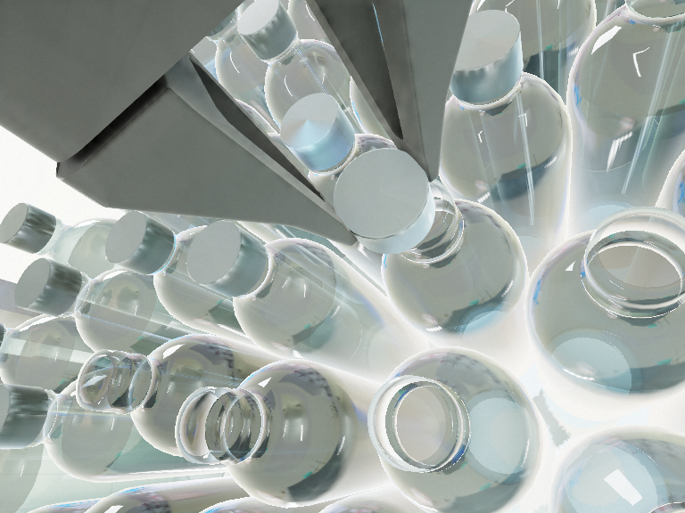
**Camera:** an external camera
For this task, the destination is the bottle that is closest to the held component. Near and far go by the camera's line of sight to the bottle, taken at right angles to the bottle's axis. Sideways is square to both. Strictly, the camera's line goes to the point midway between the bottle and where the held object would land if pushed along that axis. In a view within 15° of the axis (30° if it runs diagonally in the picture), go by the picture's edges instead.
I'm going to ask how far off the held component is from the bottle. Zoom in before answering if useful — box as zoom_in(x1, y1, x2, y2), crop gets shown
zoom_in(340, 180, 510, 350)
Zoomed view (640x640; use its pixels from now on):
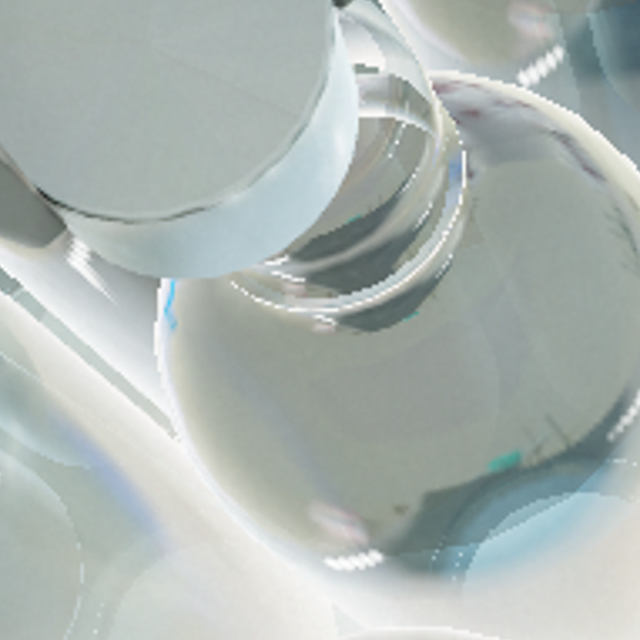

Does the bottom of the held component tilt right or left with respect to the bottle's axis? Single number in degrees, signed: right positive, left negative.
-3

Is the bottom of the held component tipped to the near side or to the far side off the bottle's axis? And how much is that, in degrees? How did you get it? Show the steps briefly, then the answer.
If it were straight, the held component would be seen about 35° from end-on
It's seen about 24° from end-on
Its upper end leans 35 - 24 = 11° to the near side, so its bottom points to the far side
So: Far side, 11 degrees

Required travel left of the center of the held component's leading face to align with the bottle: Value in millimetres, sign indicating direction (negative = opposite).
-6.9

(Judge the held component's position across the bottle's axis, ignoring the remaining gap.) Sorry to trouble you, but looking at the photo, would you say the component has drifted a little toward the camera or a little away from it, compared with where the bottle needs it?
toward

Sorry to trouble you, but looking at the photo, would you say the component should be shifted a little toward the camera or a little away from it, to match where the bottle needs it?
away

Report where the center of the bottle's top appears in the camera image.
(275,102)

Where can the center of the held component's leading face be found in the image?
(192,122)

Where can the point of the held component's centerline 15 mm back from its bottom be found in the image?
(152,54)

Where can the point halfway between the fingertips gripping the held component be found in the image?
(165,79)

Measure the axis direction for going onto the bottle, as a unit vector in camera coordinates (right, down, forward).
[0.43, 0.37, 0.82]

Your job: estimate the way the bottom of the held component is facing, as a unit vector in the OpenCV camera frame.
[0.31, 0.25, 0.92]

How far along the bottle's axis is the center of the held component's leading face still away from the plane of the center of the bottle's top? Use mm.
6.0 mm

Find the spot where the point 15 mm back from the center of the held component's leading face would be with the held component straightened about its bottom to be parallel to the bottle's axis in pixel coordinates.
(128,33)

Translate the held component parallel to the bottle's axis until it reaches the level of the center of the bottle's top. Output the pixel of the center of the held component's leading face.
(214,153)

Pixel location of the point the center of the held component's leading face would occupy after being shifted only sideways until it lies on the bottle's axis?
(255,69)
